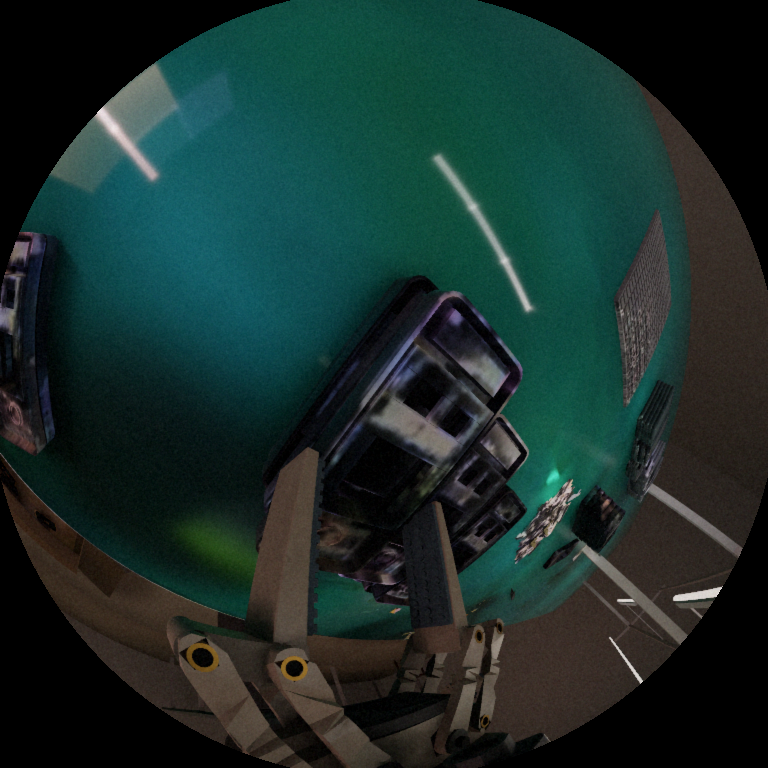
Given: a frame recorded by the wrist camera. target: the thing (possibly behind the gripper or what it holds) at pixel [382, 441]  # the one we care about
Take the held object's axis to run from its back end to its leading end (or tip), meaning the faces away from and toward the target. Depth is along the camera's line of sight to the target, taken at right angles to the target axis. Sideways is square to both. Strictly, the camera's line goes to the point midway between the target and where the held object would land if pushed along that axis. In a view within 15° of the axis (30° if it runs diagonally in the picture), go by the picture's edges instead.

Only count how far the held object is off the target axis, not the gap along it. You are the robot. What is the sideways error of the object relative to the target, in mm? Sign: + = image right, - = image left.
-4 mm
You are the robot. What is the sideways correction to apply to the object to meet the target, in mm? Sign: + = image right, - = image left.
+4 mm
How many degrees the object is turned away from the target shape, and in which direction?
2° counterclockwise
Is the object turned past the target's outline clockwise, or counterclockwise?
counterclockwise
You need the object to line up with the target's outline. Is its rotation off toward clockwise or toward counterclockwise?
It's off toward counterclockwise.
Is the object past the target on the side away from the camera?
No
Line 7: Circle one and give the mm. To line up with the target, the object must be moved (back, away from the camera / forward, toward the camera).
Back, away from the camera, 4 mm
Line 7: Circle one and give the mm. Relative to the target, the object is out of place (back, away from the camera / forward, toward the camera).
Forward, toward the camera, 4 mm
